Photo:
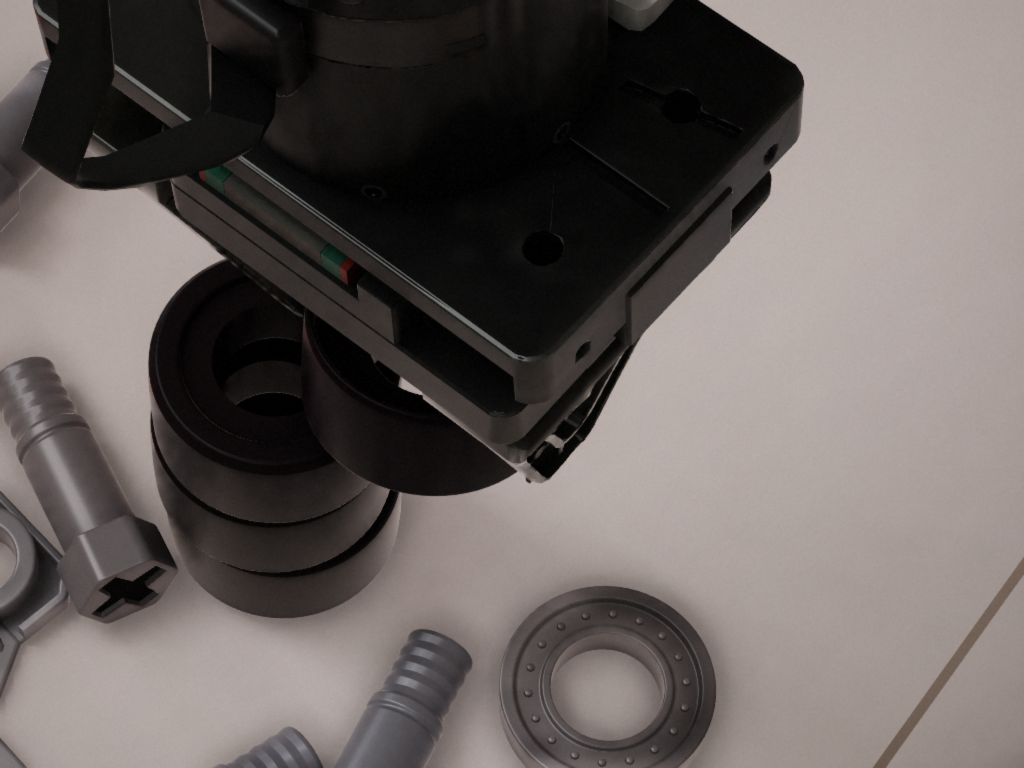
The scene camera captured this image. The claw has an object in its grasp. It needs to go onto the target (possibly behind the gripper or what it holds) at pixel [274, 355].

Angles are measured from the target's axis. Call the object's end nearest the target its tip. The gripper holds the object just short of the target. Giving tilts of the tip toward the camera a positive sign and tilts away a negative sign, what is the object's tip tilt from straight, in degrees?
+10.9°
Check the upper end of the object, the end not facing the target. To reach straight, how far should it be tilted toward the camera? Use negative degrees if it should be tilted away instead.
10.9°
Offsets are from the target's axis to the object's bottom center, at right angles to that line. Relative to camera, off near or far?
Near
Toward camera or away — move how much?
11 mm away from the camera.
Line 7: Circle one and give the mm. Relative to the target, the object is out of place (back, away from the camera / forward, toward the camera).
Forward, toward the camera, 11 mm
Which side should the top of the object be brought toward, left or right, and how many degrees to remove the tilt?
Left, 2.0°
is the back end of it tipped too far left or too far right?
right
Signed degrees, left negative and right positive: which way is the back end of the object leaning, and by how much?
+2.0°
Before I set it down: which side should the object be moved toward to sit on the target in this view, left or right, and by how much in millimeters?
Left, 27 millimeters
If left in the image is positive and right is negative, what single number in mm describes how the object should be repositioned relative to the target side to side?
+27 mm
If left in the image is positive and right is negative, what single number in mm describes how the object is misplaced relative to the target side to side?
-27 mm
